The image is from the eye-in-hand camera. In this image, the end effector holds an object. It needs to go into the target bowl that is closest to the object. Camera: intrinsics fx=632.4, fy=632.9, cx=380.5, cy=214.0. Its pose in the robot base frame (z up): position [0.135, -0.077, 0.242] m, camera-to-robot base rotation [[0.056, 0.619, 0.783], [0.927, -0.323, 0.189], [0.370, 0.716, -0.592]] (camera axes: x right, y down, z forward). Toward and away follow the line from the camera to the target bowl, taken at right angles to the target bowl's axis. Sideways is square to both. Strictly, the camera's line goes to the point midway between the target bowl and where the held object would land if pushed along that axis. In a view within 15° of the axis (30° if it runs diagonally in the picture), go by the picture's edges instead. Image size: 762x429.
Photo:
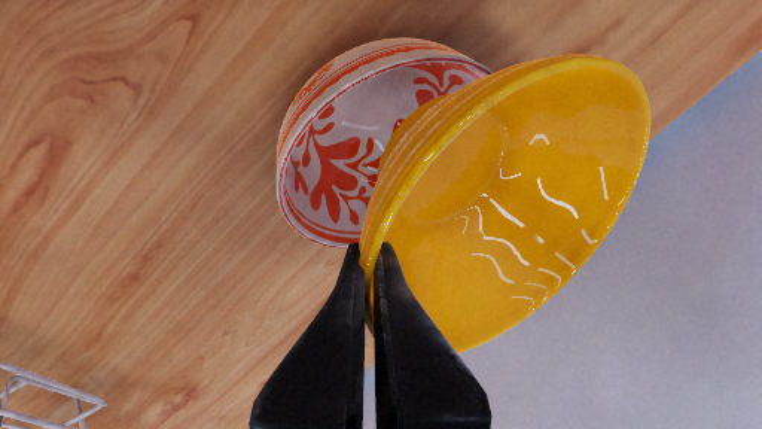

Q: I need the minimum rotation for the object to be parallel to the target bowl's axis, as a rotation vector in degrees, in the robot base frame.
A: [11, 6, 0]

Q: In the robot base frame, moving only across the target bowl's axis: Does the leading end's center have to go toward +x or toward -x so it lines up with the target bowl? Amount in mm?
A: 26.5 mm +x

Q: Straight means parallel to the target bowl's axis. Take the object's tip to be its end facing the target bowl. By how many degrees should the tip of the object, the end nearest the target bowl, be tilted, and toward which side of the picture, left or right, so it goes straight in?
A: 12° to the right

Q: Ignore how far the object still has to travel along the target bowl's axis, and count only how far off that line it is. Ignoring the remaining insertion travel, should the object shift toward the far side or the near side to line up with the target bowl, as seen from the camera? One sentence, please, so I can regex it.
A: It should shift toward the far side.

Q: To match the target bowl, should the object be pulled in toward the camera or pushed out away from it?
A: Pushed out

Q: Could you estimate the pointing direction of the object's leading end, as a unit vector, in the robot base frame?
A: [0.11, -0.19, -0.98]

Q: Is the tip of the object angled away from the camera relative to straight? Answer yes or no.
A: yes

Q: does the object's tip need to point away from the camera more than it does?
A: no

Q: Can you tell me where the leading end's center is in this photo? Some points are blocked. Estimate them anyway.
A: [435, 155]

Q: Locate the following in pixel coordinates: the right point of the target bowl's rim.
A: [505, 100]

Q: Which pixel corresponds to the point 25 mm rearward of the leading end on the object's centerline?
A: [474, 189]

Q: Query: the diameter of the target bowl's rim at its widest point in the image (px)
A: 245

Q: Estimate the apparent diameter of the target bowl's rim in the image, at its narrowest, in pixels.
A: 156

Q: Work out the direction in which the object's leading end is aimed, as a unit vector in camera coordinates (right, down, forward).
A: [-0.53, -0.57, 0.63]

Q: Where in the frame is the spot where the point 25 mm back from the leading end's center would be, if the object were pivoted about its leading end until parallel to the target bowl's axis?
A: [463, 198]

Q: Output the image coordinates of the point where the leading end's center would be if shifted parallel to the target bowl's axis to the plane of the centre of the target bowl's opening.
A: [412, 118]

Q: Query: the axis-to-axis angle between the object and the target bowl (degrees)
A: 12
